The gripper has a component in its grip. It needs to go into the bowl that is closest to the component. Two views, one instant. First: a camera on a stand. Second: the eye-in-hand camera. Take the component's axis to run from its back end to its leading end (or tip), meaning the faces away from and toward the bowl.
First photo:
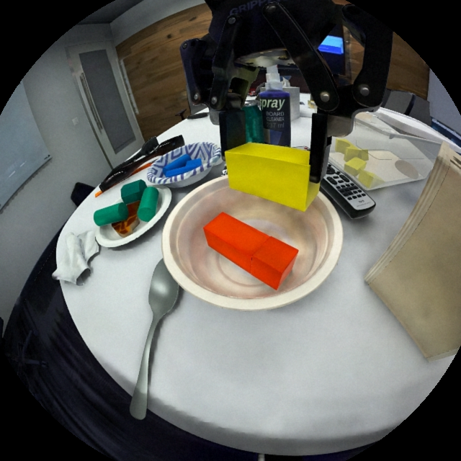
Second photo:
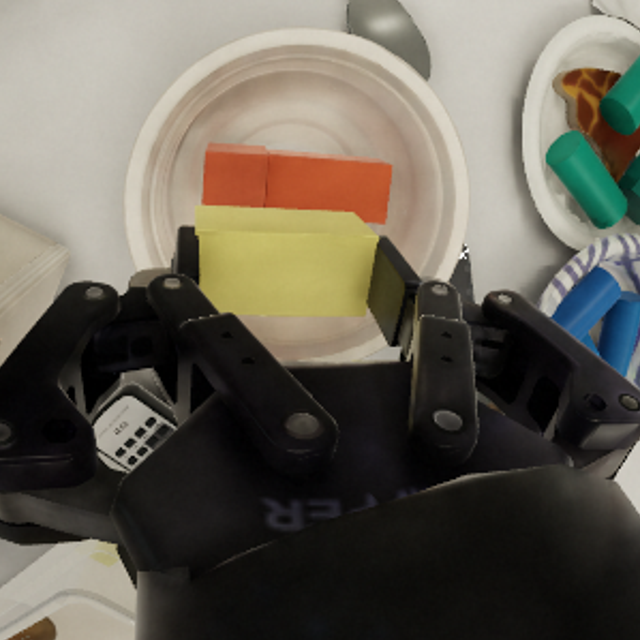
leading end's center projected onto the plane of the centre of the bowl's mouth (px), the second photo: (266, 230)
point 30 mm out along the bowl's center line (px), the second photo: (318, 223)
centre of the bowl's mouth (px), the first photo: (250, 216)
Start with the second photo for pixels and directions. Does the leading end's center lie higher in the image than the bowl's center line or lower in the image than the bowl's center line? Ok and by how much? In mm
9 mm lower
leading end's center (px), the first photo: (273, 189)
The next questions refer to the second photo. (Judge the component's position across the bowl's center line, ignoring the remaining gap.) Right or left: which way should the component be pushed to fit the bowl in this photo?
It should be pushed to the right.
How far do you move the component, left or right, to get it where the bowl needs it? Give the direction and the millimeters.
17 mm right
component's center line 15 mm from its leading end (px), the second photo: (279, 260)
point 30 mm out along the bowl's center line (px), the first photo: (247, 186)
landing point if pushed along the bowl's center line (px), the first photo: (272, 216)
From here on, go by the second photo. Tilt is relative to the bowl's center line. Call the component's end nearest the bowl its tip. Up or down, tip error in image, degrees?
Up 7°
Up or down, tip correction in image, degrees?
Down 7°
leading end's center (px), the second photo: (272, 245)
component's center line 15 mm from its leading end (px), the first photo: (273, 170)
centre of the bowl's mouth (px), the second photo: (305, 209)
